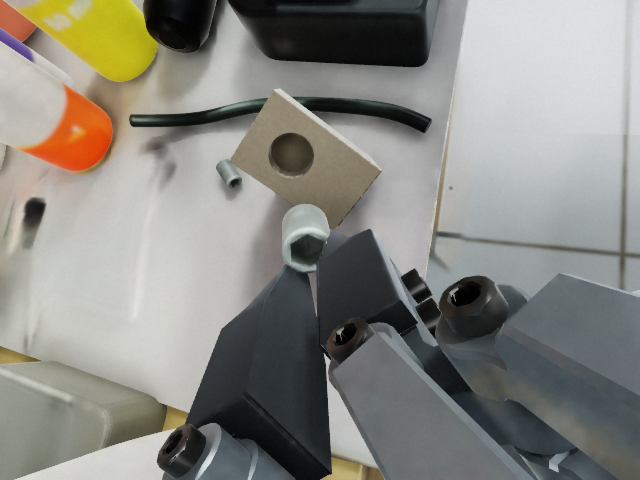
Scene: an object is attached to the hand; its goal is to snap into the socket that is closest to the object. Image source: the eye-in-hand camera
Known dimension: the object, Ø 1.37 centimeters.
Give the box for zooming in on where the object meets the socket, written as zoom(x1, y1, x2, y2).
zoom(210, 70, 380, 240)
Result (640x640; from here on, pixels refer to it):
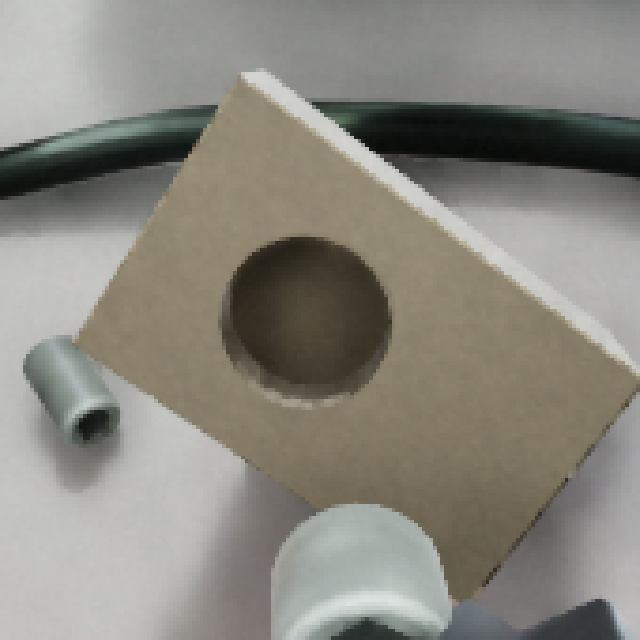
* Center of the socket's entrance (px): (305, 324)
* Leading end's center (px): (357, 580)
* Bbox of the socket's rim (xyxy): [219, 235, 391, 408]
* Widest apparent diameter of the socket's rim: 175 px
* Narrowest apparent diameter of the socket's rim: 169 px
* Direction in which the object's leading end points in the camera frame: [-0.08, -0.46, 0.88]

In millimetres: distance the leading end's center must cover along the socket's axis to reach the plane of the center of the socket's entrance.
Hard to tell when looking along the axis: roughly 30 to 45 mm. A look from the side would settle it.
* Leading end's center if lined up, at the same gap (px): (284, 402)
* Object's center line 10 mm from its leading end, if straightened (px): (355, 627)
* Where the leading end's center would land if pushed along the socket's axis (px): (362, 467)

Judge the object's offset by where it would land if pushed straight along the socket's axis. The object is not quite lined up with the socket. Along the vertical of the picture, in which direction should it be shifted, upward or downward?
Upward

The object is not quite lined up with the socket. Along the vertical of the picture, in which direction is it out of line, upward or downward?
Downward

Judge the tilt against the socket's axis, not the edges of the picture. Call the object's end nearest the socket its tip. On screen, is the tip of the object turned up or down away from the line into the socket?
up
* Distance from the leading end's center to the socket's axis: 16 mm
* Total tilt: 5.9 degrees
